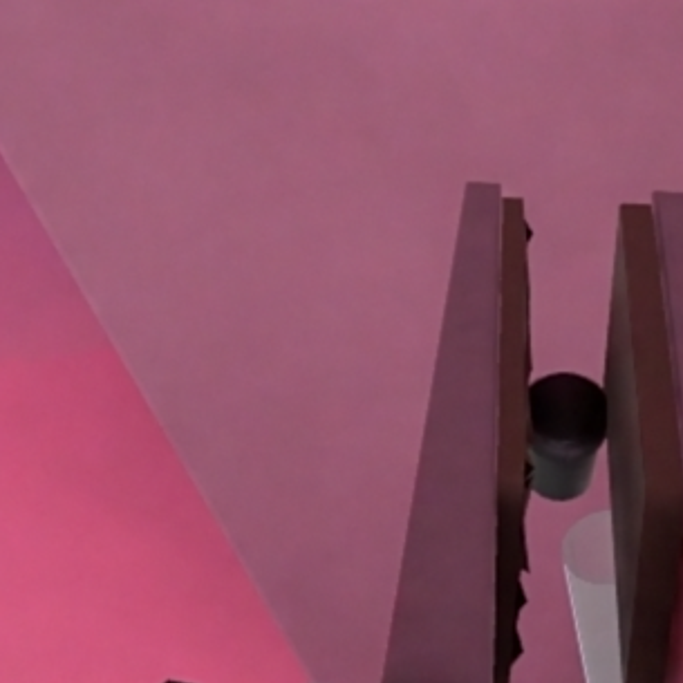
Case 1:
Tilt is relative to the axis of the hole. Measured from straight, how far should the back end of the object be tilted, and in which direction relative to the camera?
13°, away from the camera

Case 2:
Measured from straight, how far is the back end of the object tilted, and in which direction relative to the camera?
13°, toward the camera

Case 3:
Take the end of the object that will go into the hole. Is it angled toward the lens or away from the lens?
Away from the lens

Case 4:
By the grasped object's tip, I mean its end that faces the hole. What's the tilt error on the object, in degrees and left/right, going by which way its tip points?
8° left

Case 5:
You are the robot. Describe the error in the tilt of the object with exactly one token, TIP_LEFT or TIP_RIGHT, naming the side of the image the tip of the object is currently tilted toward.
TIP_LEFT

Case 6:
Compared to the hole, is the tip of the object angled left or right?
Left.

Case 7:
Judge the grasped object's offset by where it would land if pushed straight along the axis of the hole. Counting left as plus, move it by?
-3.4 mm

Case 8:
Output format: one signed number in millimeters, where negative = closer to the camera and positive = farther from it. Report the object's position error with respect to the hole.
0.9

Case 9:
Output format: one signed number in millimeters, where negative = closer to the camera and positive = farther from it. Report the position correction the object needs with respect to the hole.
-0.9
